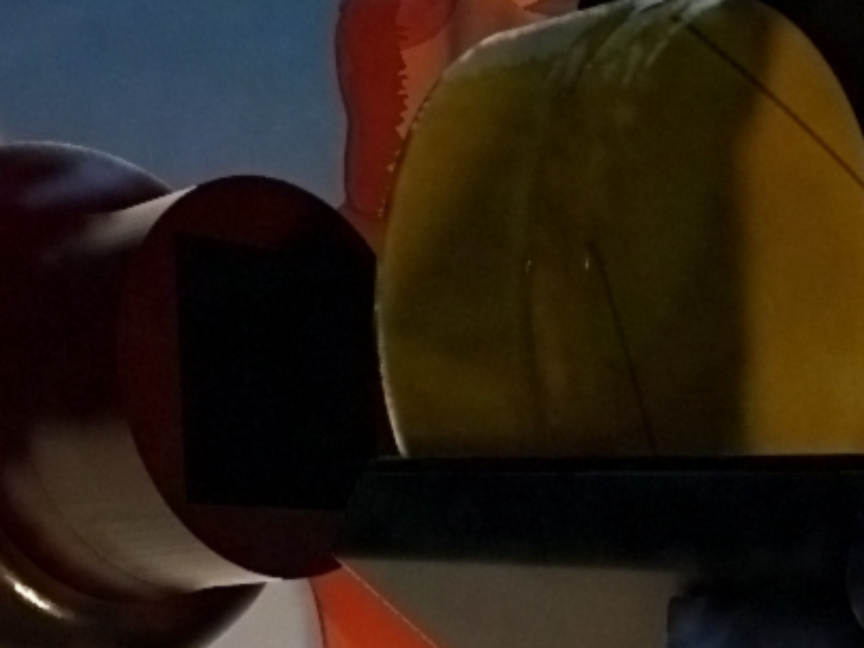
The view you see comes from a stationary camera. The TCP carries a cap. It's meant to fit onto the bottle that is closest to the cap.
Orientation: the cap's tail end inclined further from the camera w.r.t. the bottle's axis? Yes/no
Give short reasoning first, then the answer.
If it were straight, the cap would be seen about 51° from end-on
It's seen about 53° from end-on
Its tail end leans 53 - 51 = 2° further from the camera, so its leading end points nearer to the camera
=> Yes

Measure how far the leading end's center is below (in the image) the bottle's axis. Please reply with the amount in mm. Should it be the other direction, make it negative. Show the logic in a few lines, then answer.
Leading end at [565, 327], bottle at [283, 380]
Gap along the axis ≈ 30.1 mm
Pushed straight on, it lands at [288, 382]
Its miss has a component of 3.0 px toward the bottom of the picture
Scale that way ≈ 12.44 px/mm
Offset = 3.0 / 12.44 = 0.2 mm
=> 0.2

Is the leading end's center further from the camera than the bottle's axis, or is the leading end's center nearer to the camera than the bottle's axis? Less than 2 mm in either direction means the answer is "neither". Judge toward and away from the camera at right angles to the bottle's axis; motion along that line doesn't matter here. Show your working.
Leading end at [565, 327], bottle at [283, 380]
Gap along the axis ≈ 30.1 mm
Pushed straight on, it lands at [288, 382]
Its miss has a component of 4.3 px further from the camera
Scale that way ≈ 9.01 px/mm
Offset = 4.3 / 9.01 = 0.5 mm
=> neither

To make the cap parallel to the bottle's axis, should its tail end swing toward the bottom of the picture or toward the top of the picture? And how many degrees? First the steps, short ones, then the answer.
Leading end at [565, 327]
10 mm back along its center line: [683, 318]
If it were straight, that would be at [678, 304]
The difference has a component of 14.5 px toward the bottom of the picture
At about 15.19 px/mm, that's 14.5 / 15.19 = 1.0 mm
Its tail end leans asin(1.0 / 10) = 6° that way, so its leading end points toward the top of the picture
=> 6 degrees up
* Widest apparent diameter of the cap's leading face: 583 px
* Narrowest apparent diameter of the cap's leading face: 338 px
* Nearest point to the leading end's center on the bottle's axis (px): [560, 324]
